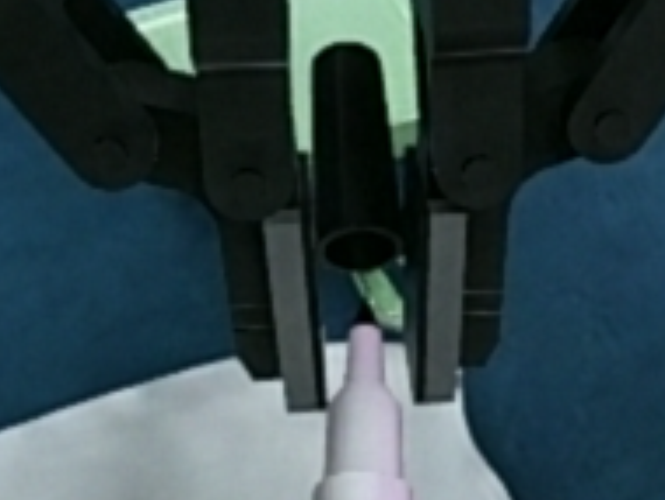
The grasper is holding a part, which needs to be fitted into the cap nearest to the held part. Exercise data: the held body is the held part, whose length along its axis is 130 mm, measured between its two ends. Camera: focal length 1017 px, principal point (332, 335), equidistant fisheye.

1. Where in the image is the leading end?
(365, 303)
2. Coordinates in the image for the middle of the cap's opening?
(359, 250)
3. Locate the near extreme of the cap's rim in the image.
(358, 231)
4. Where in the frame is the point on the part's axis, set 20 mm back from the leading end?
(364, 409)
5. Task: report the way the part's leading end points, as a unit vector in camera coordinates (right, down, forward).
[0.03, -0.84, 0.55]
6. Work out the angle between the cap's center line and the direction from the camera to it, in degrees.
59
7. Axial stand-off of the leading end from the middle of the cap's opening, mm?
10.5 mm
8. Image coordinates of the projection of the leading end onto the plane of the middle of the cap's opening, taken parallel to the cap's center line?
(361, 249)
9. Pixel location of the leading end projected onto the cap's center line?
(363, 304)
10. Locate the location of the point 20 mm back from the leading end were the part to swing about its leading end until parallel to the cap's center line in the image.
(373, 415)
